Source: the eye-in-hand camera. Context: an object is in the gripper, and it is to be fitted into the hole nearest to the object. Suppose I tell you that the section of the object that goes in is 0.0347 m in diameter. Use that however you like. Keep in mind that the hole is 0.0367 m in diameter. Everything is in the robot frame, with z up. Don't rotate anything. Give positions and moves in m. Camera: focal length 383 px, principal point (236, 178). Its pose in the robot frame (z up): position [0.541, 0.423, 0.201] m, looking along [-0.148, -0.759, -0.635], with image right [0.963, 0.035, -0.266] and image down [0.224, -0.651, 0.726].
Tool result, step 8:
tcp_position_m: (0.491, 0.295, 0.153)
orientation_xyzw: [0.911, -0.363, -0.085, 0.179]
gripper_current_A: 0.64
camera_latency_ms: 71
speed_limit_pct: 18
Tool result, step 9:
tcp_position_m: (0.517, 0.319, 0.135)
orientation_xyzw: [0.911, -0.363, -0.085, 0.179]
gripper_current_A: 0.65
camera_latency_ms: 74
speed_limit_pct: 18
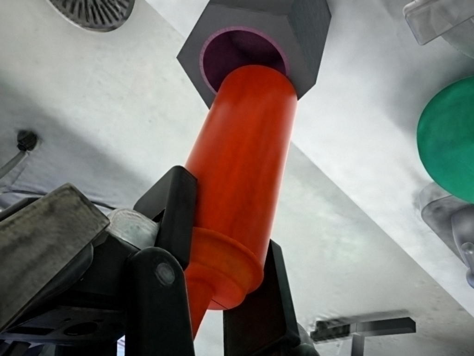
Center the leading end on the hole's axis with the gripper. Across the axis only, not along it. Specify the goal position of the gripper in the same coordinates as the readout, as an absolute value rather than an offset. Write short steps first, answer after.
Now at (0.517, 0.319, 0.135)
Move by (-0.008, 0.010, 0.000)
x: 0.517 - 0.008 = 0.509
y: 0.319 + 0.010 = 0.329
z: 0.135 + 0.000 = 0.135
Final answer: (0.509, 0.329, 0.135)
